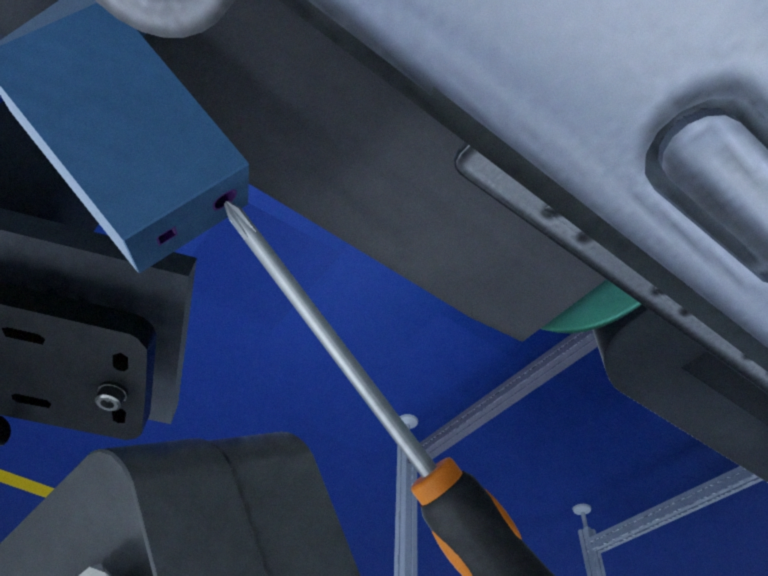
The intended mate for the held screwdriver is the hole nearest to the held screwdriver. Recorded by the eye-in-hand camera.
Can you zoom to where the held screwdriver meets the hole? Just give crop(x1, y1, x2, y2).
crop(180, 160, 320, 300)
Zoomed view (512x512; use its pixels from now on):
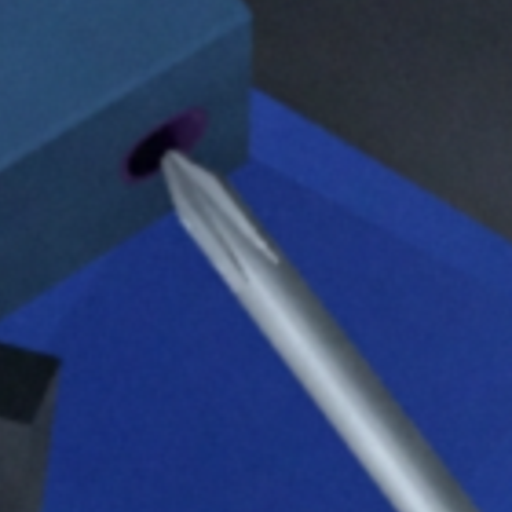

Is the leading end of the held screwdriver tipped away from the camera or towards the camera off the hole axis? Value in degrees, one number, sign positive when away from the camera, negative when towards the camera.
2

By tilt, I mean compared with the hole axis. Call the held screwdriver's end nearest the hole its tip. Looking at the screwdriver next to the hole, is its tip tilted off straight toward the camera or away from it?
Its tip is tilted off away from the camera.

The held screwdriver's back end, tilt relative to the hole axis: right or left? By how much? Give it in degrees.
left, 2°

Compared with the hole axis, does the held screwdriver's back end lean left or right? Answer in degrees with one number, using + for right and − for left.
-2
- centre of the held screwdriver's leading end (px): [170, 155]
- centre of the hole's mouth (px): [163, 146]
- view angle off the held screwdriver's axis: 67°
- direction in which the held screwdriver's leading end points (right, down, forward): [-0.61, -0.78, 0.15]
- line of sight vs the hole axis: 68°
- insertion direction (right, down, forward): [-0.64, -0.76, 0.11]
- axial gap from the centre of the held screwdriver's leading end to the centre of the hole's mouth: 1.0 mm
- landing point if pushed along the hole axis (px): [160, 143]
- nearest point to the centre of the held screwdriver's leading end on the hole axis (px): [173, 158]
